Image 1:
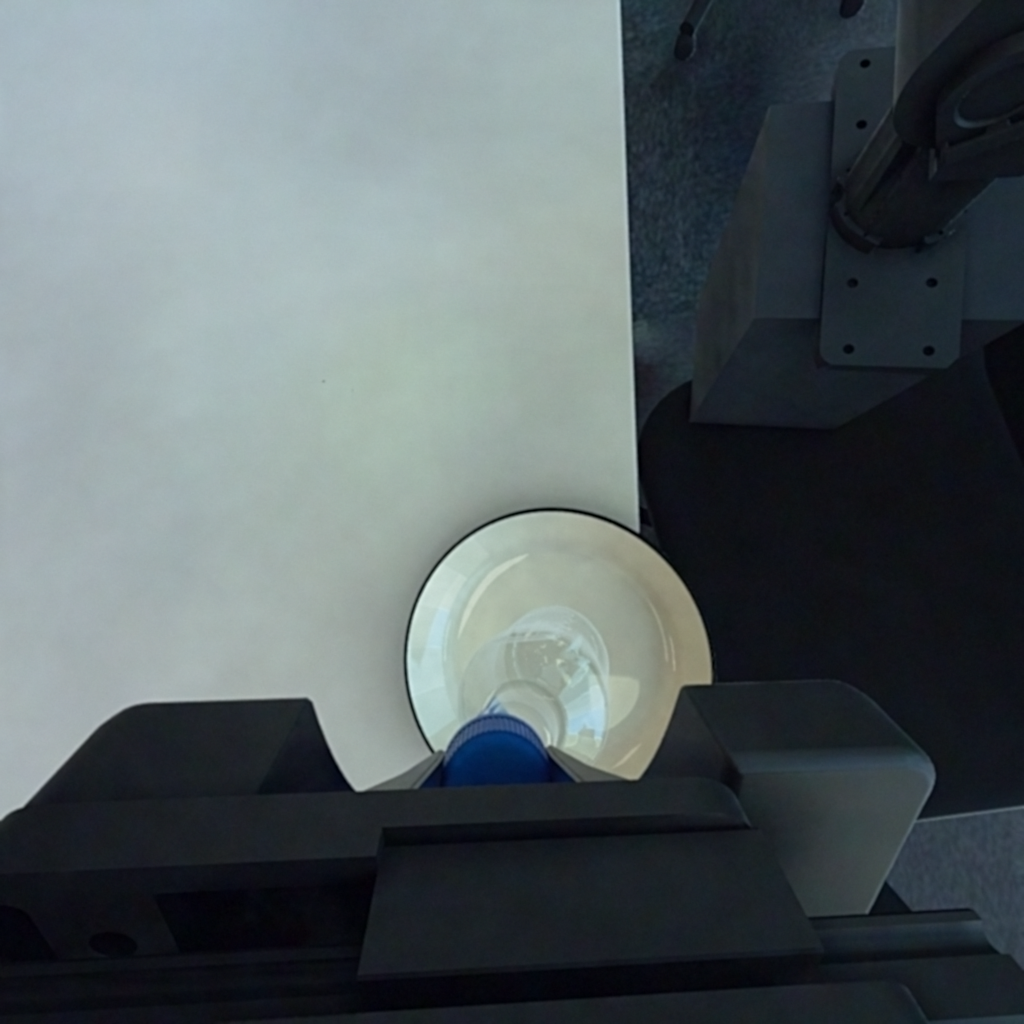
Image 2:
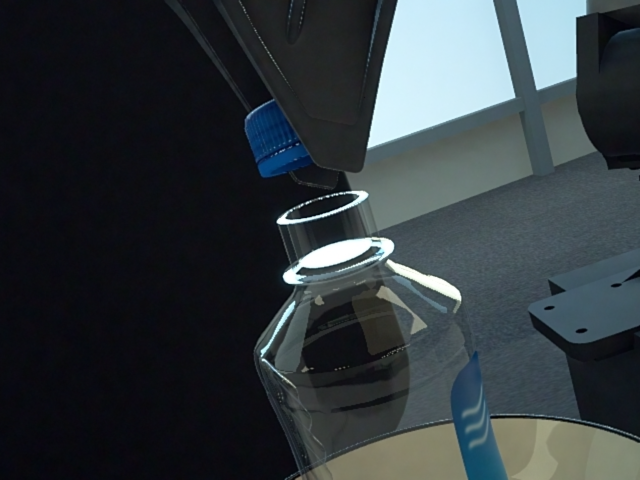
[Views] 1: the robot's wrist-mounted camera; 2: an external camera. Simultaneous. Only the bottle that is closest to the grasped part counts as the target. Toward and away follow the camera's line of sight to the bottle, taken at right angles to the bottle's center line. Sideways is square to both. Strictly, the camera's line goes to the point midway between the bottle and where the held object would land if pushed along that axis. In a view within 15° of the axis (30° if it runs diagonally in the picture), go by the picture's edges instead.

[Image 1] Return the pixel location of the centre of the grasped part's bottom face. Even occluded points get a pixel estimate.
[495, 767]
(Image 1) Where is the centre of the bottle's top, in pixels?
[513, 742]
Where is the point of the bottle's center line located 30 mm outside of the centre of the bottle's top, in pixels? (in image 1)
[492, 785]
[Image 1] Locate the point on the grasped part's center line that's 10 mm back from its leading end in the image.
[496, 782]
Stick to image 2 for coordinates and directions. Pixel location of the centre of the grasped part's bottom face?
[316, 156]
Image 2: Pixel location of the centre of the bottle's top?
[321, 206]
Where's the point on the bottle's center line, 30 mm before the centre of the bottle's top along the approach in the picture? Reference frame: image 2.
[290, 103]
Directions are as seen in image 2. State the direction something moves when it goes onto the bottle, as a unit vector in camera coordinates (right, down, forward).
[0.28, 0.93, 0.24]
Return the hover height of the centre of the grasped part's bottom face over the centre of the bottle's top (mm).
14.2 mm
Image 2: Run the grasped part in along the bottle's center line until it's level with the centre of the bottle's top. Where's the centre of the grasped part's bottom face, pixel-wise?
[330, 205]
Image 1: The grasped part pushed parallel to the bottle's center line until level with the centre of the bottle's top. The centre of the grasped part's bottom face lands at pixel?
[505, 748]
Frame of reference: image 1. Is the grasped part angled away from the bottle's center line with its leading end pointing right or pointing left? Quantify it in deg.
left, 12.1°
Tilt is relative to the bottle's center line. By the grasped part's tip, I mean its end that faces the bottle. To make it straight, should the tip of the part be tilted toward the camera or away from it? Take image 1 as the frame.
The tip should be tilted 7.6° toward the camera.
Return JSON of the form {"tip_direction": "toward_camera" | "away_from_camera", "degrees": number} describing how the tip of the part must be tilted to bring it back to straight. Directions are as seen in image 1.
{"tip_direction": "toward_camera", "degrees": 7.6}
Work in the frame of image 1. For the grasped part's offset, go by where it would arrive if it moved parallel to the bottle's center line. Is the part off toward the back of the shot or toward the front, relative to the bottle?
Toward the back
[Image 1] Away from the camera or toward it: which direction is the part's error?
Away from the camera.
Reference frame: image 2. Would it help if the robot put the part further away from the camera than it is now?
Yes
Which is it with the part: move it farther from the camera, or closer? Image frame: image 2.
Move it farther from the camera, 2.2 mm.
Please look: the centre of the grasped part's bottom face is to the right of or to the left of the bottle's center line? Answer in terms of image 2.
right
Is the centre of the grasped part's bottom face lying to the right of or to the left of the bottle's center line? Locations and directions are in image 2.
right
